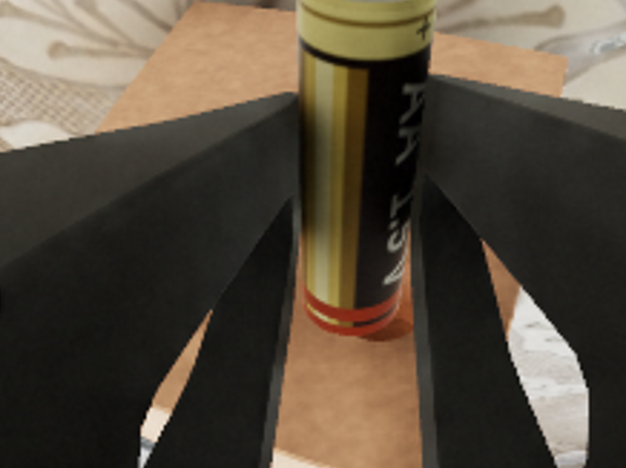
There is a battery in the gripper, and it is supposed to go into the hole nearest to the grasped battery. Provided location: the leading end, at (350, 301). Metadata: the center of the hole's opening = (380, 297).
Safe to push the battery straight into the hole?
No. Tilt the battery's rear end 8.6 degrees left and 10.7 degrees toward the camera, pivoting on its leading end. Move the battery 4.7 mm right and 6.3 mm away from the camera. Then guide it straight in.
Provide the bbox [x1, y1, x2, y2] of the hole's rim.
[331, 256, 429, 341]
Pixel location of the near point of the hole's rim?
(387, 341)
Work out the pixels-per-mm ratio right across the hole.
6.1
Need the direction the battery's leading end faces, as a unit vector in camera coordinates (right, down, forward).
[-0.05, 0.74, 0.67]
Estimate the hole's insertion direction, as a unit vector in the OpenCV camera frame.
[0.08, 0.59, 0.81]
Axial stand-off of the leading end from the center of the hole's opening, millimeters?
11.4 mm
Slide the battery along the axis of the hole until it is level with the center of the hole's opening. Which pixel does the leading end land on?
(357, 335)
